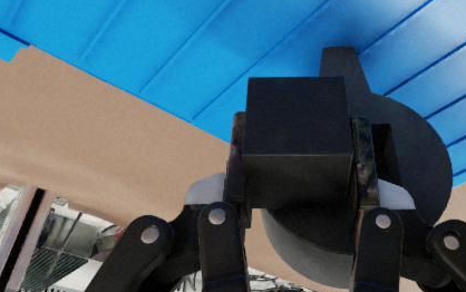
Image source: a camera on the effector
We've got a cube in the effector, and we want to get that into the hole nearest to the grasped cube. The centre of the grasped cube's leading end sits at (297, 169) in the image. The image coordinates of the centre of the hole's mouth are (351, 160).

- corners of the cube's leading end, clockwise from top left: (255, 135), (337, 134), (344, 208), (250, 209)
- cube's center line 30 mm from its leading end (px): (296, 122)
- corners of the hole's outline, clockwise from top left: (304, 126), (390, 123), (405, 199), (307, 201)
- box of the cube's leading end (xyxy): [250, 134, 344, 209]
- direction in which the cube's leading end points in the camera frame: [0.01, 0.63, 0.78]
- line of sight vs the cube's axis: 33°
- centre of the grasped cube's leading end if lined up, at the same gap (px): (351, 157)
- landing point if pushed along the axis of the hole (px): (297, 172)

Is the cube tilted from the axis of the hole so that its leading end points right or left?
left

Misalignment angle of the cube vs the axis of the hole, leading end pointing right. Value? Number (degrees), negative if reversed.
-2

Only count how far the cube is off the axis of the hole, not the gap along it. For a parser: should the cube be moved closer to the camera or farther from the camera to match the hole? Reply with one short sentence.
It should be moved farther from the camera.

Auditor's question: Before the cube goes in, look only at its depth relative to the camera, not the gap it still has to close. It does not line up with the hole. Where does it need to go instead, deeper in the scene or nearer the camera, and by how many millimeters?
Deeper in the scene, 7 mm

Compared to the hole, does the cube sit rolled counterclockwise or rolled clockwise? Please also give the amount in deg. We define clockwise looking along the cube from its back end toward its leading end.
0°
